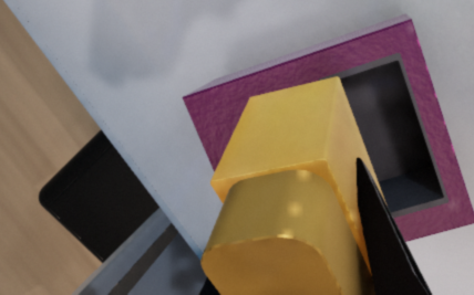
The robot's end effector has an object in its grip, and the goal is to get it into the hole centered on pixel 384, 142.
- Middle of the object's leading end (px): (324,158)
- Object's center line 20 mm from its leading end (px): (317,201)
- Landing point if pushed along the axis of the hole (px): (334,128)
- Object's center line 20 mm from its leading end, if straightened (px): (316,183)

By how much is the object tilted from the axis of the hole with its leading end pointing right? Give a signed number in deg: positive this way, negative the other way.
-3

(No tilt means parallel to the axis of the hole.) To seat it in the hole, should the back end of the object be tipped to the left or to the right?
left

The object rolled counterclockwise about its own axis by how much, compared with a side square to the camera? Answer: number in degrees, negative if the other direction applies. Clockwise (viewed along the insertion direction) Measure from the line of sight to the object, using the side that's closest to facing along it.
26

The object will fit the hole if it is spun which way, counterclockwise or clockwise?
counterclockwise

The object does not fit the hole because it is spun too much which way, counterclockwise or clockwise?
clockwise

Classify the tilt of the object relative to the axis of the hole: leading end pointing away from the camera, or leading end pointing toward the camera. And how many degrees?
Toward, 19°

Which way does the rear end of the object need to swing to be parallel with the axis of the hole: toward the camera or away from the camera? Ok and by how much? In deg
Toward, 19°

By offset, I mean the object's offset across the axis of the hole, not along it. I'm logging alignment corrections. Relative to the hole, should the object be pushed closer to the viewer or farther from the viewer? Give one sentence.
It should be pushed farther from the viewer.

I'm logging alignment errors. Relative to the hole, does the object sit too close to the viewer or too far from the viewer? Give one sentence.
It sits too close to the viewer.
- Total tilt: 19°
